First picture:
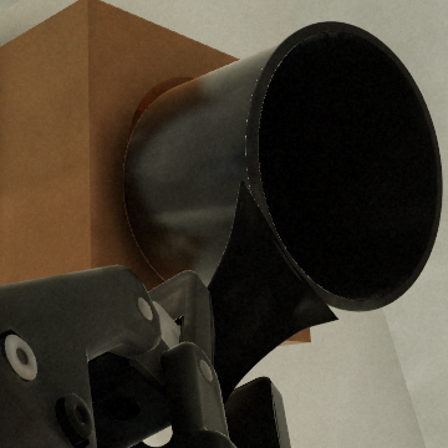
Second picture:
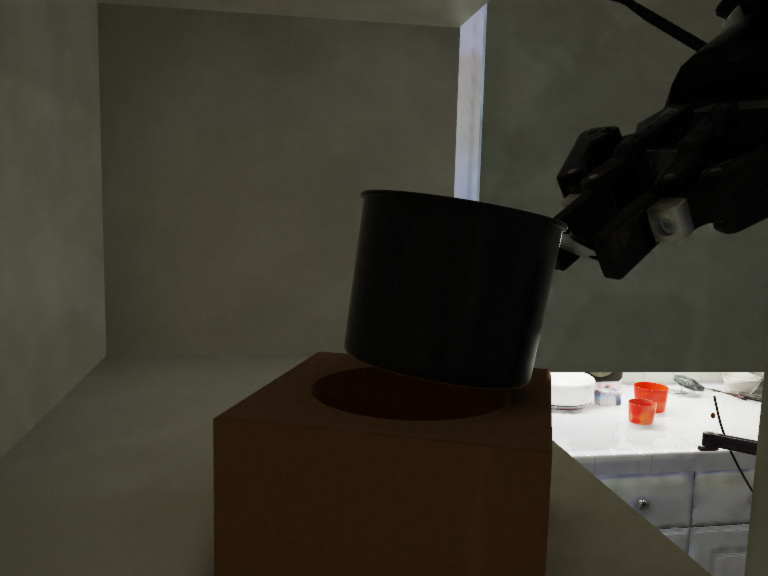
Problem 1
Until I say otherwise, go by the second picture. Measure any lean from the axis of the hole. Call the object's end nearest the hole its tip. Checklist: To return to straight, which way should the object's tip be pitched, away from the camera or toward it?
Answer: The tip should be pitched 5° away from the camera.
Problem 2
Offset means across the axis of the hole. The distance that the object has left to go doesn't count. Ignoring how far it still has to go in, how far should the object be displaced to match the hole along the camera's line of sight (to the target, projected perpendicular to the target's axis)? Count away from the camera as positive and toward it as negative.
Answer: -5.2 mm
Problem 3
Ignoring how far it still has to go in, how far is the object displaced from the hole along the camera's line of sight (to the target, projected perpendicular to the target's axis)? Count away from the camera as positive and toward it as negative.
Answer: +5.2 mm
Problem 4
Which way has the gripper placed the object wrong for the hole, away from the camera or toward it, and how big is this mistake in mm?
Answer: Away from the camera, 5.2 mm.
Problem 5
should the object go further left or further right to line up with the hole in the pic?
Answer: further left
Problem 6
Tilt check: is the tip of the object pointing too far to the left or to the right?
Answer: left
